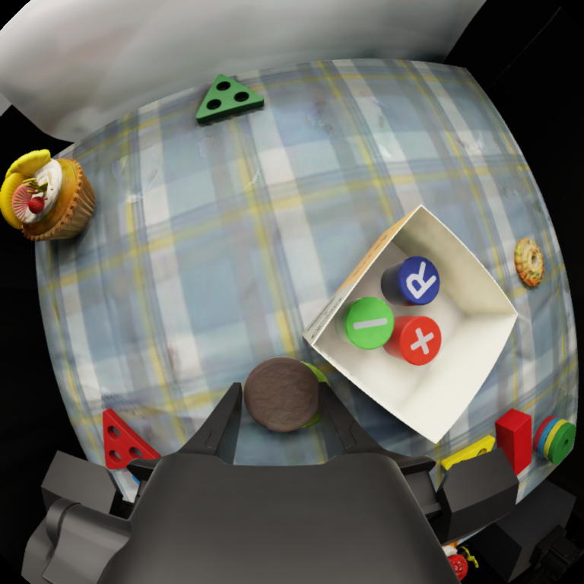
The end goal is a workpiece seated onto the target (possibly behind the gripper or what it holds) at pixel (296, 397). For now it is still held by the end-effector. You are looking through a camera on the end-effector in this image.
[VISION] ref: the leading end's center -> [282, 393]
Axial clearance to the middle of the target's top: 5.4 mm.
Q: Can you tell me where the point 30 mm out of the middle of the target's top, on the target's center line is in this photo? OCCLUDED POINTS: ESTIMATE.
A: [299, 415]
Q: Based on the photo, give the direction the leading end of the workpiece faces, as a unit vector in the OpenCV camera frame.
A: [-0.04, 0.20, 0.98]
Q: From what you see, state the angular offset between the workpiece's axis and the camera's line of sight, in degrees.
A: 10
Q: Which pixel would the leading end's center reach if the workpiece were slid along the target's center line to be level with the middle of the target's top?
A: [282, 391]
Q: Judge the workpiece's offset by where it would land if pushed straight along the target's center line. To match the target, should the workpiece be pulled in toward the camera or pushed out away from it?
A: Pushed out
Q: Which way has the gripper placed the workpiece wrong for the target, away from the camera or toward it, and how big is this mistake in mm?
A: Toward the camera, 5 mm.
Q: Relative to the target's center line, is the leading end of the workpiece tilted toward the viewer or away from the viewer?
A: Away
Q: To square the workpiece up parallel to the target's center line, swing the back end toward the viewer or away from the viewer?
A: Away
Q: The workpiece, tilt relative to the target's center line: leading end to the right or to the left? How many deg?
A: 1° left
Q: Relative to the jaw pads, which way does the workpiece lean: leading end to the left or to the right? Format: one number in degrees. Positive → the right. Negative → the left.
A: 0
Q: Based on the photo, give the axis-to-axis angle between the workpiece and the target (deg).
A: 8
